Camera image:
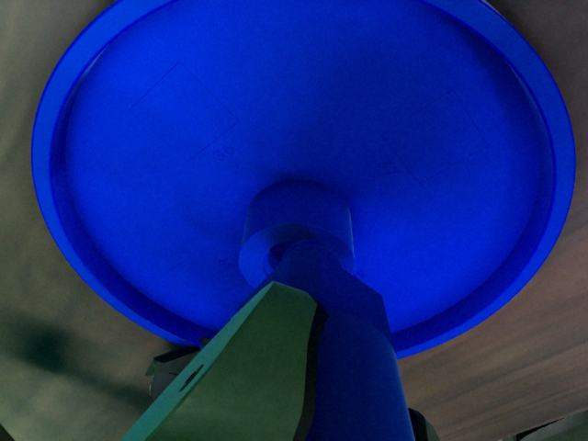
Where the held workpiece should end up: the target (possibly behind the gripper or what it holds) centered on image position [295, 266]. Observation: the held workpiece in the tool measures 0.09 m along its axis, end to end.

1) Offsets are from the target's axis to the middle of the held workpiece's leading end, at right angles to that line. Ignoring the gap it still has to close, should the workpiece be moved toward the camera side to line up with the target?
No
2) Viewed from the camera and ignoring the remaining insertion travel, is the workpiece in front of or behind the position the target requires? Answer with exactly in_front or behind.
in_front
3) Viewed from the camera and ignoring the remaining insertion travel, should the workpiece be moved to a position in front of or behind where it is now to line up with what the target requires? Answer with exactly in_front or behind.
behind
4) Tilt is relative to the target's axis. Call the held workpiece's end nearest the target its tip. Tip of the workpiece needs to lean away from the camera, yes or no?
No
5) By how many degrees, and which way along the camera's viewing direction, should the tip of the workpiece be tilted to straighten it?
11° toward the camera
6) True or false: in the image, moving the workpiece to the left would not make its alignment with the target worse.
True
